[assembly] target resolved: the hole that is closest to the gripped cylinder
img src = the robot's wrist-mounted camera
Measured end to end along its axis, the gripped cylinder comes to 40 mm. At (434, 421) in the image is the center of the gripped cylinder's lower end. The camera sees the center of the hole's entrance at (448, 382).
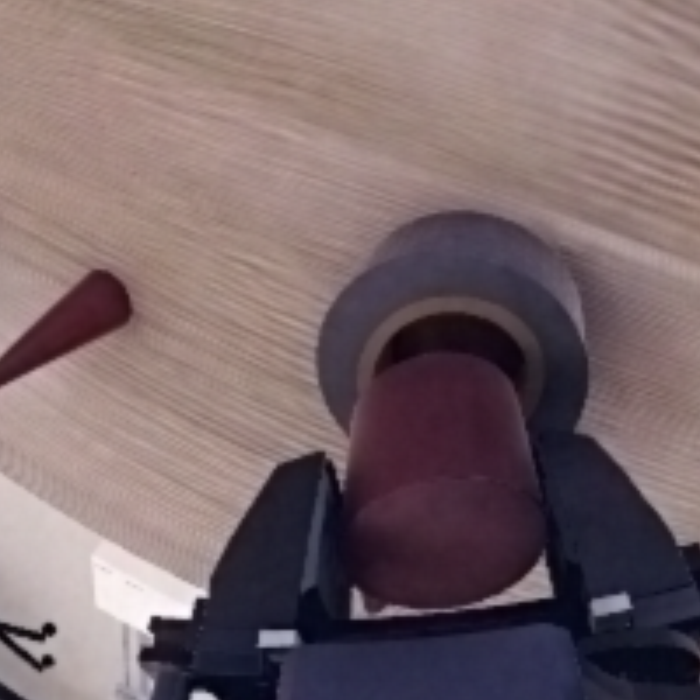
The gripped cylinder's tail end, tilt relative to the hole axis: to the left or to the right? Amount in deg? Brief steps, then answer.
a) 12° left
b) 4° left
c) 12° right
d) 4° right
Leading end at (434, 421)
30 mm back along its center line: (439, 514)
If it were straight, that would be at (408, 508)
The difference has a component of 31.7 px to the right
At about 5.18 px/mm, that's 31.7 / 5.18 = 6.1 mm
Its tail end leans asin(6.1 / 30) = 12° that way, so its leading end points to the left
=> c
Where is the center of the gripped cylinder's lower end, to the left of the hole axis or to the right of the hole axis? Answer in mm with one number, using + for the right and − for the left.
-0.7
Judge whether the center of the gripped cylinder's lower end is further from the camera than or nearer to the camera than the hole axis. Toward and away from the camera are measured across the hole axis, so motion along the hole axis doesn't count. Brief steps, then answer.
Leading end at (434, 421), hole at (448, 382)
Gap along the axis ≈ 15.0 mm
Pushed straight in, it lands at (443, 388)
Its miss has a component of 6.6 px further from the camera
Scale that way ≈ 3.3 px/mm
Offset = 6.6 / 3.3 = 2.0 mm
=> further
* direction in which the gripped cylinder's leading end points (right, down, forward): [-0.01, -0.34, 0.94]
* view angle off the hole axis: 33°
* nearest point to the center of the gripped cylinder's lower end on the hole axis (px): (438, 416)
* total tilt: 12°
